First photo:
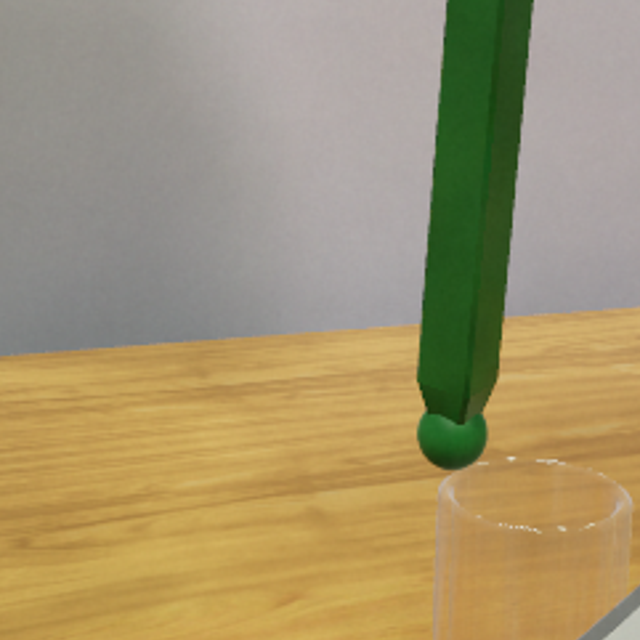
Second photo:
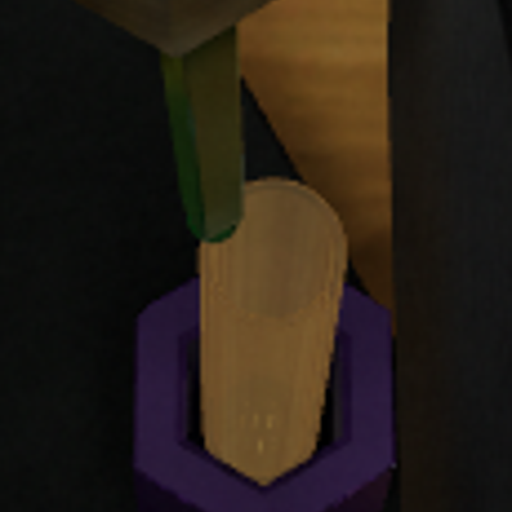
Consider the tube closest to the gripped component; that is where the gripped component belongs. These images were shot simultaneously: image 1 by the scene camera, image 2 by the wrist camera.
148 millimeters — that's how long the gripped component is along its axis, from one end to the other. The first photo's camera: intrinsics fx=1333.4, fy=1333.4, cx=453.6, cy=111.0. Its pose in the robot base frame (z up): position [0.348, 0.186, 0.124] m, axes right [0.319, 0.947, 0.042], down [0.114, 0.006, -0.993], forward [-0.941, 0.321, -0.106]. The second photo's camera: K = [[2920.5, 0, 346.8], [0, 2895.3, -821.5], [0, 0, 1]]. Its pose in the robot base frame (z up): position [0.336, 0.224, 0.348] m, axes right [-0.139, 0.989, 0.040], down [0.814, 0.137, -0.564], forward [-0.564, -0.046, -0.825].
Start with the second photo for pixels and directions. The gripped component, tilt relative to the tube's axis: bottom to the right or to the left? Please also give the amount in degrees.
right, 1°
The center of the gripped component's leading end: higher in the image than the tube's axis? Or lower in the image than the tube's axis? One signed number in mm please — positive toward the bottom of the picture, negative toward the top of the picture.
-2.4
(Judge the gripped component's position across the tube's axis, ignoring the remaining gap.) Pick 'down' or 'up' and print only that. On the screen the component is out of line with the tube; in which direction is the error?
up
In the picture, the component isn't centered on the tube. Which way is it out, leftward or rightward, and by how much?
Leftward, 5.1 mm
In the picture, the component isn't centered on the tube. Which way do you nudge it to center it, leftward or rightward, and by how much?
Rightward, 5.1 mm
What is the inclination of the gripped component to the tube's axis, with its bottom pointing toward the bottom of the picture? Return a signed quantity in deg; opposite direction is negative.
-6
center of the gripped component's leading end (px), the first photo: [449, 466]
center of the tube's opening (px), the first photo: [535, 491]
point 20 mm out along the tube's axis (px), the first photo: [550, 186]
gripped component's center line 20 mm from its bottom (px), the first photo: [475, 167]
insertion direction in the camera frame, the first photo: [-0.04, 0.99, 0.11]
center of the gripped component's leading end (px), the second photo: [214, 219]
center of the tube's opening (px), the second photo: [273, 252]
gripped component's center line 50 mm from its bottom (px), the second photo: [204, 113]
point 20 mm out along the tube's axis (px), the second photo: [278, 188]
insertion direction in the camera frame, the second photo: [-0.04, 0.56, 0.82]
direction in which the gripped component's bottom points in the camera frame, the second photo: [-0.03, 0.47, 0.88]
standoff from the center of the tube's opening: 1.5 mm
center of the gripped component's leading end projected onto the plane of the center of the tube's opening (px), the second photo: [214, 223]
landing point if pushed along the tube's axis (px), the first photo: [448, 488]
